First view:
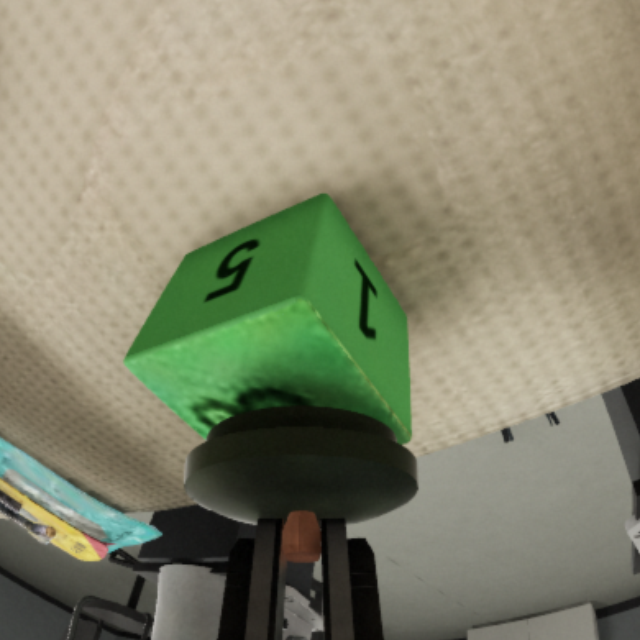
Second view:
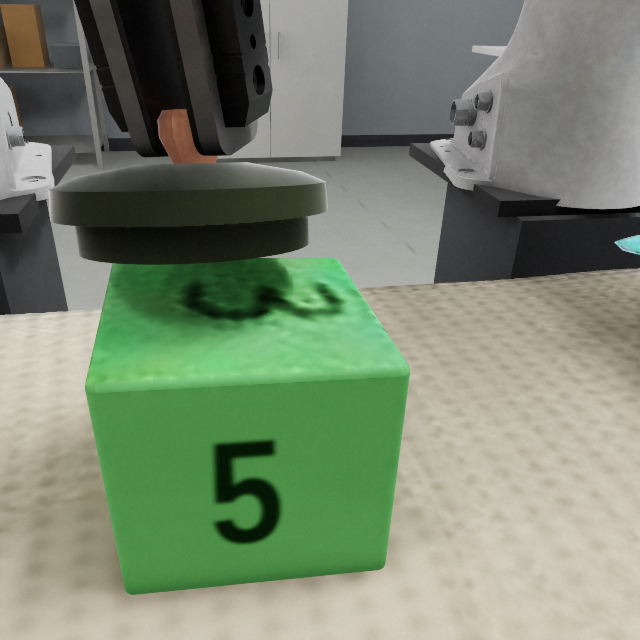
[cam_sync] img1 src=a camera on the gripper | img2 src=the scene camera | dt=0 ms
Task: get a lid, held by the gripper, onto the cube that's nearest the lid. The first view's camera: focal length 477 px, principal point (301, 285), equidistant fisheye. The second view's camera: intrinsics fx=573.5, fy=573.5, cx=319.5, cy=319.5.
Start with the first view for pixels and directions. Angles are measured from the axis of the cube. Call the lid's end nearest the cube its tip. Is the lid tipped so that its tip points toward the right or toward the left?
Its tip points toward the left.
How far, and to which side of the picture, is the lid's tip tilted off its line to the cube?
9° to the left
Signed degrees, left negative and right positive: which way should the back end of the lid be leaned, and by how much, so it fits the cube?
-9°
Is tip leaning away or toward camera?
toward
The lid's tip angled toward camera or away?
toward
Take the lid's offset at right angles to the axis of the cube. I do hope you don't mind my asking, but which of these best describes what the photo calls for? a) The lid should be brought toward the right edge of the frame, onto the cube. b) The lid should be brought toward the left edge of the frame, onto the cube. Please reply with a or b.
b
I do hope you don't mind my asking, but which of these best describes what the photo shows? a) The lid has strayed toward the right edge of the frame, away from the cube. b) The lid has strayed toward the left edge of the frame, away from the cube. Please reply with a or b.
a
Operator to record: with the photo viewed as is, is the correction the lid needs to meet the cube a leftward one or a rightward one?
Leftward
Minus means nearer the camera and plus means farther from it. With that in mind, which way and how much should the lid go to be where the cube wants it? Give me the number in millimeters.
-1.3 mm
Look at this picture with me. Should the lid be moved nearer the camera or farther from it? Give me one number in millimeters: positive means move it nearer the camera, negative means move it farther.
+1.3 mm
